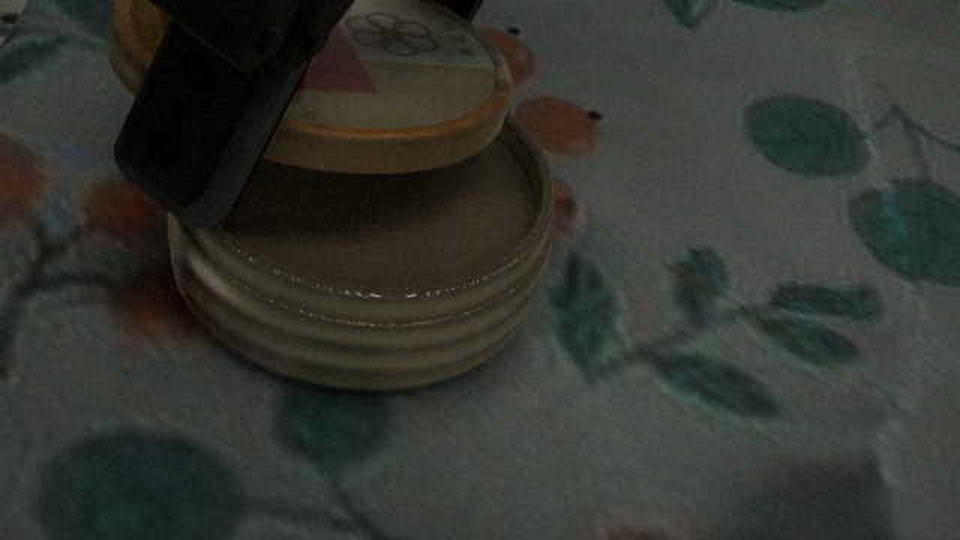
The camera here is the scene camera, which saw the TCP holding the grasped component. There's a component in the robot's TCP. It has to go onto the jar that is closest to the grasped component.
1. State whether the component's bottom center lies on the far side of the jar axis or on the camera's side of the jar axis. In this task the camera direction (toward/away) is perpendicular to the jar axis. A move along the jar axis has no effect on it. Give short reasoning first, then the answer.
Bottom at (309, 73), jar at (368, 166)
Gap along the axis ≈ 13.4 mm
Pushed straight on, it lands at (302, 130)
Its miss has a component of 26.5 px away from the camera
Scale that way ≈ 3.26 px/mm
Offset = 26.5 / 3.26 = 8.1 mm
Answer: far side

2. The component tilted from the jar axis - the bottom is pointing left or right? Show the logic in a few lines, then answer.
Bottom at (309, 73)
10 mm back along its center line: (318, 25)
If it were straight, that would be at (314, 29)
The difference has a component of 3.4 px right
At about 5.49 px/mm, that's 3.4 / 5.49 = 0.6 mm
Its top leans asin(0.6 / 10) = 3° that way, so its bottom points left
Answer: left

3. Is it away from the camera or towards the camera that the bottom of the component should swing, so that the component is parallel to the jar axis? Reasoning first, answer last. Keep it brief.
If it were straight, the component would be seen about 54° from end-on
It's seen about 65° from end-on
Its top leans 65 - 54 = 11° away from the camera, so its bottom points towards the camera
Answer: away

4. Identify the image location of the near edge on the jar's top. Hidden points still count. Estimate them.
(354, 295)

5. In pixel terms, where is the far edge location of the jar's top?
(380, 56)

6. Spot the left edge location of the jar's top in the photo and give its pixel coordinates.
(177, 140)

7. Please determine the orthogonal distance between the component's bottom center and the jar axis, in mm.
15.5
